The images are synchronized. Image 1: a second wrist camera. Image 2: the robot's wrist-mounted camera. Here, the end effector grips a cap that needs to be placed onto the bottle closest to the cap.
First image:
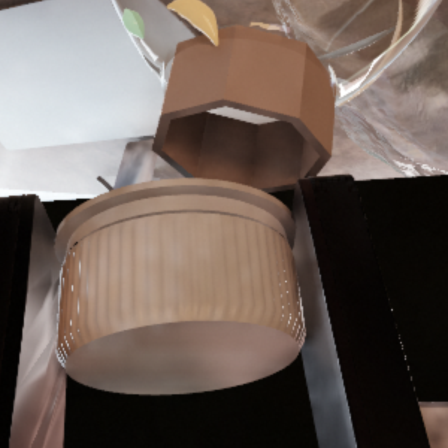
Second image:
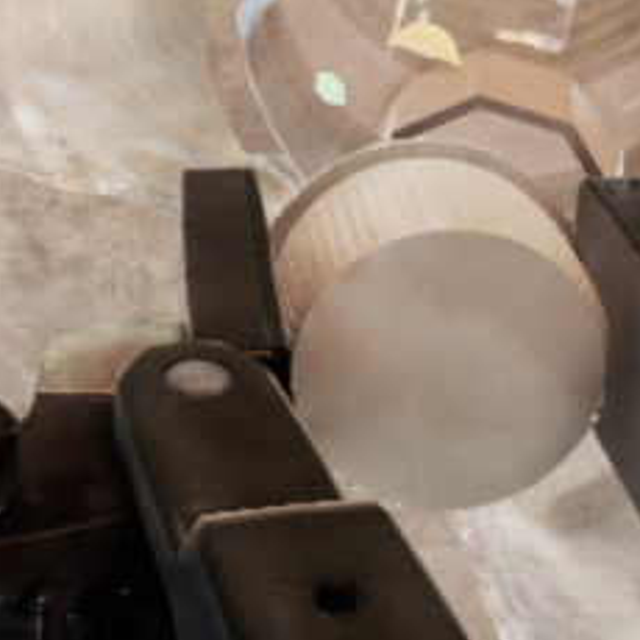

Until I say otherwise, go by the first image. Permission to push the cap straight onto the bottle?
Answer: Not yet. Swing the cap's rear end 12.7° left and 5.6° away from the camera, pivoting on its leading end. Move the cap 5.9 mm right and 3.3 mm toward the camera. Then guide it straight on.
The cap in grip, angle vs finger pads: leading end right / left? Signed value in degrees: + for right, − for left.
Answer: +0.4
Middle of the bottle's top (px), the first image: x=238, y=153
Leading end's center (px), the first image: x=177, y=240
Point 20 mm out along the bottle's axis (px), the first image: x=216, y=297
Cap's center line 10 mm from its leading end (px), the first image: x=181, y=315
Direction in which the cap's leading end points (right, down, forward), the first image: [-0.09, -0.81, 0.58]
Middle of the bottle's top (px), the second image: x=490, y=208
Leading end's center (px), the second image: x=417, y=288
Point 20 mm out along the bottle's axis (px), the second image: x=483, y=314
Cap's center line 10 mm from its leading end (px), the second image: x=436, y=340
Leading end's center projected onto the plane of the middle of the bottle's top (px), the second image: x=425, y=224
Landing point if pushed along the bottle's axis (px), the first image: x=194, y=157
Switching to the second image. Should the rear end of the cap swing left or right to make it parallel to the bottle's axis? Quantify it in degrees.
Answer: 13.1° left
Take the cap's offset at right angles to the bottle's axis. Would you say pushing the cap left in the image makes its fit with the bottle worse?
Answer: Yes
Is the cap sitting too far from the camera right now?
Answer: Yes
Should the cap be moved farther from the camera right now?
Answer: No
